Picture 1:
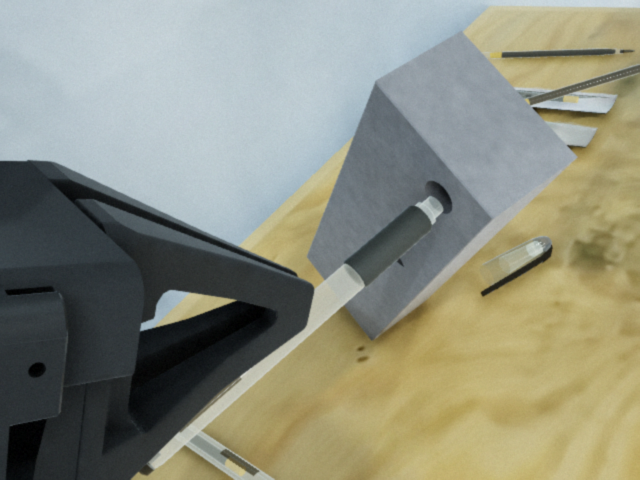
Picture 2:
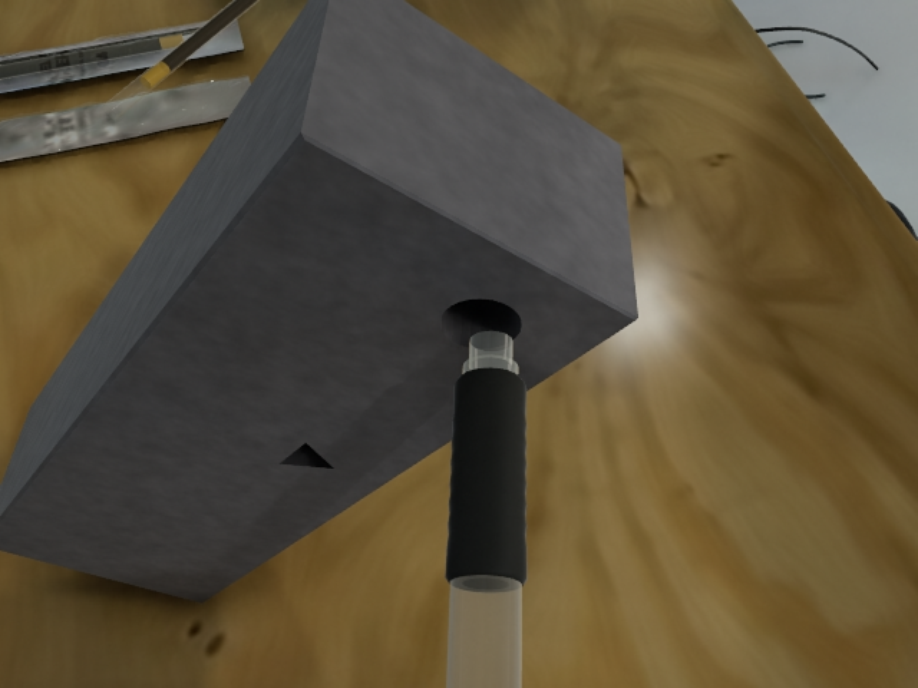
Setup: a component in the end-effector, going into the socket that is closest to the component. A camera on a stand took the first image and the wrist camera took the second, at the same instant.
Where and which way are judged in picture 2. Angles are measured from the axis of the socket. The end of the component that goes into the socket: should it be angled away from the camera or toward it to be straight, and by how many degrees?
Away from the camera, 8°

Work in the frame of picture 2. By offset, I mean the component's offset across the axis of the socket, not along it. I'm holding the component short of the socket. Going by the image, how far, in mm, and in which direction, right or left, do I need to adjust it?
2 mm, left

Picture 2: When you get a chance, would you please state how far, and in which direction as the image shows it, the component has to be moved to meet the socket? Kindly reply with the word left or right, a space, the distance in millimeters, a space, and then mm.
left 2 mm

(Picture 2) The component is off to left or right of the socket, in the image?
Right
